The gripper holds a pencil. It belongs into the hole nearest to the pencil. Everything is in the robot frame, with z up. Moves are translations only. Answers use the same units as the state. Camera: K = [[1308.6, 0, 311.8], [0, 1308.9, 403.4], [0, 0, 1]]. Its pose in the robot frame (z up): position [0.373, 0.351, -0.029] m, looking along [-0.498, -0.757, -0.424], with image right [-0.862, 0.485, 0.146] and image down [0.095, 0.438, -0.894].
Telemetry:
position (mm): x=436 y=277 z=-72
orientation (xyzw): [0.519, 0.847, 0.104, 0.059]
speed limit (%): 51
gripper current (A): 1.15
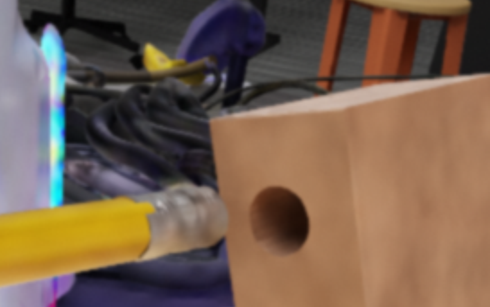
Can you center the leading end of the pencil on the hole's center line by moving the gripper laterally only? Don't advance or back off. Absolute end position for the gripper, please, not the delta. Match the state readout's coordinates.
x=434 y=282 z=-73
